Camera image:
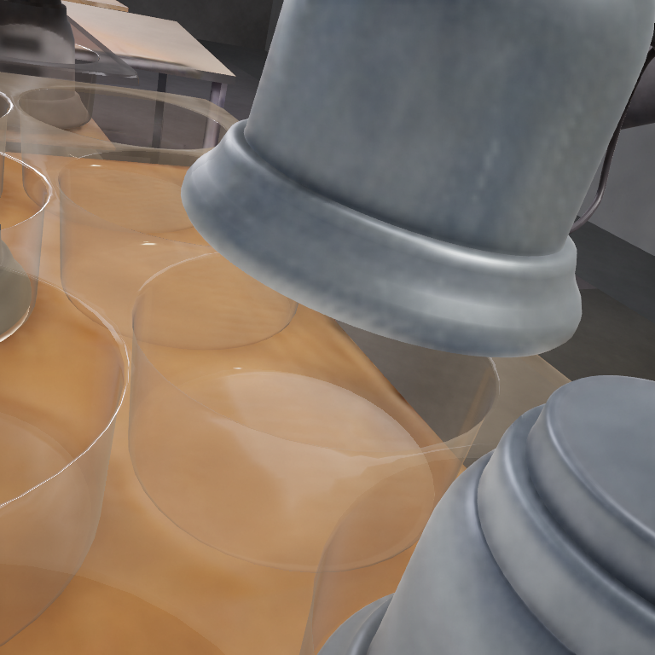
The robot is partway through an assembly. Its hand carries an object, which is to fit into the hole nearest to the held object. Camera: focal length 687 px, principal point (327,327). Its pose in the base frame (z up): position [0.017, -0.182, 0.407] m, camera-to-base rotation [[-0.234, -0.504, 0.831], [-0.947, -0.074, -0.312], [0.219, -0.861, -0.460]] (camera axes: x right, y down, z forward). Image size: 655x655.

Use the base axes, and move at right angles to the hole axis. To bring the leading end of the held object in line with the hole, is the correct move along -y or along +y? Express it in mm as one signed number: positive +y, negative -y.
1.4
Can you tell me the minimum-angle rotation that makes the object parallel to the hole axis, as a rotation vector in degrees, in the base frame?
[-5, 1, 0]
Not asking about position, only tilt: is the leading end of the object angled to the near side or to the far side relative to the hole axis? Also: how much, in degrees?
near side, 1°
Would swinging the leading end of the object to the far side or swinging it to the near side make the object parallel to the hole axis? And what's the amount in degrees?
far side, 1°
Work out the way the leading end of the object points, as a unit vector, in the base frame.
[0.01, 0.08, -1.00]
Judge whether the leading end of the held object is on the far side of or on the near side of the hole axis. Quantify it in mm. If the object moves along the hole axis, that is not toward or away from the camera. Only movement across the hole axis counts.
near side, 19.9 mm
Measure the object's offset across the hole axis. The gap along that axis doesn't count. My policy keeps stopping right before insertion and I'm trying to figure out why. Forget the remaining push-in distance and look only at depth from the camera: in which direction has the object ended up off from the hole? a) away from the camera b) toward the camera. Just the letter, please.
b
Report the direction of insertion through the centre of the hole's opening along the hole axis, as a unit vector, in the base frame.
[0.00, 0.00, -1.00]
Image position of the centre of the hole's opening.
(319,331)
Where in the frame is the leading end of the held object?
(381,246)
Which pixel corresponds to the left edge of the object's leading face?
(189,179)
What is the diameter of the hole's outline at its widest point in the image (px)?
372 px
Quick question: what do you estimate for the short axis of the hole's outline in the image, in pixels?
179 px
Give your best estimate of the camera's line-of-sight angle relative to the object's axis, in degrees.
72°
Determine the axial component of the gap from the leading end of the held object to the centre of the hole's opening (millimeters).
35.8 mm
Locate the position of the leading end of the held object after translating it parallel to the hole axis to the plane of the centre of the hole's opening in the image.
(345,375)
